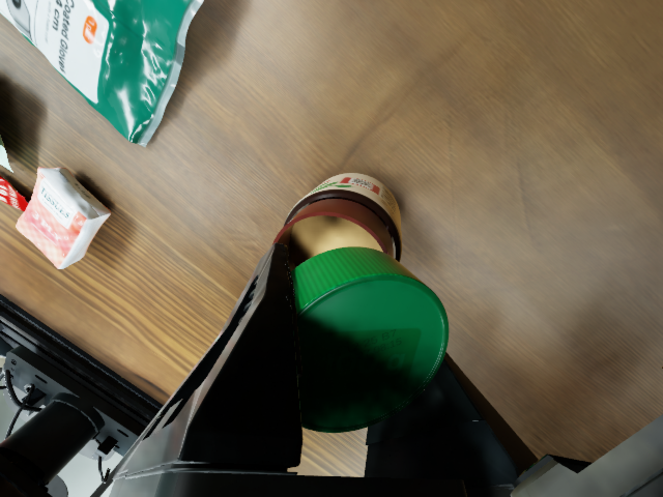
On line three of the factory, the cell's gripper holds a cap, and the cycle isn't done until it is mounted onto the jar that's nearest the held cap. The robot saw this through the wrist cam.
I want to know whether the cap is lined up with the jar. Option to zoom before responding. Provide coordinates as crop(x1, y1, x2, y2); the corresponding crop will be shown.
crop(210, 120, 550, 460)
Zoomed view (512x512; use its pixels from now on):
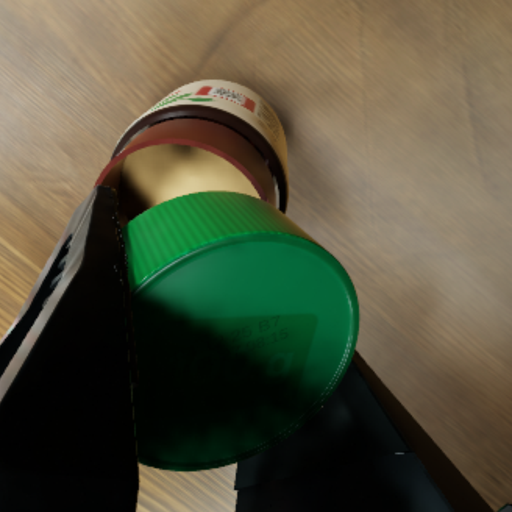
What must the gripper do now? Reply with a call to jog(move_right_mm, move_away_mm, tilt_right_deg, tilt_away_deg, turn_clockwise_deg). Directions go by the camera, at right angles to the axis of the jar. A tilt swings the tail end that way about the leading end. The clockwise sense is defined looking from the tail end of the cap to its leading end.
jog(-13.9, -8.7, -26, 12, 0)
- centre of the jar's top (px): (178,229)
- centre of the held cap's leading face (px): (201,303)
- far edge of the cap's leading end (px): (176,399)
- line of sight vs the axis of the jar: 32°
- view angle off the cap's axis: 40°
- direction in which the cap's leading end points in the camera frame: [-0.28, -0.35, 0.90]
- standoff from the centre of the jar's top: 18.5 mm
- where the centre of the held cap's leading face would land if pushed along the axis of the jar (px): (211,266)
